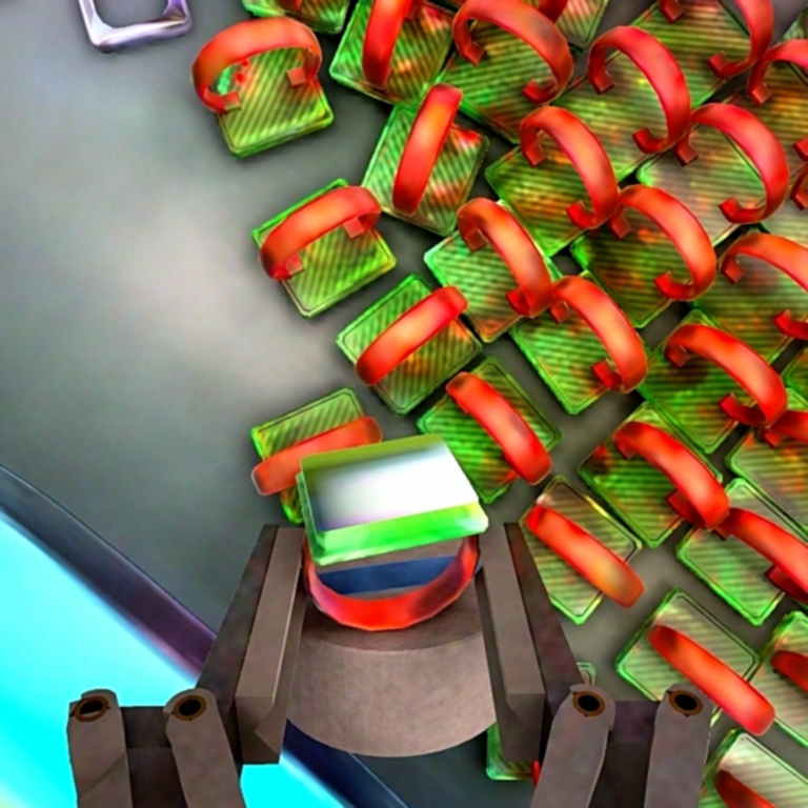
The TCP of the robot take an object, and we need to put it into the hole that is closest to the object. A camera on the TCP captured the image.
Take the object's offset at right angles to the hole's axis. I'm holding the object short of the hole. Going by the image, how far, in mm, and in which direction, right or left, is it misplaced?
1.2 mm, right

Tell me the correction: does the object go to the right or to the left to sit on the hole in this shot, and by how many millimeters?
To the left, 1.2 millimeters

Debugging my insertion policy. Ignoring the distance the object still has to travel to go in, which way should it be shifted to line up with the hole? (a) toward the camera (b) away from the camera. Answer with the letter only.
b

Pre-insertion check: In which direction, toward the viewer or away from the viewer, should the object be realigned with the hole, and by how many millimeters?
Away from the viewer, 25.8 mm

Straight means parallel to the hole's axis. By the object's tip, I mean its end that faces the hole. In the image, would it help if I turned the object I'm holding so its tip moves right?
No

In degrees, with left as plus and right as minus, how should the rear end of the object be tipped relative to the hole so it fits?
-4°

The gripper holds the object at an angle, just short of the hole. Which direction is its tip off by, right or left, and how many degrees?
Right, 4 degrees

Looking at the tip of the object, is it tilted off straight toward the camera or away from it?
Away
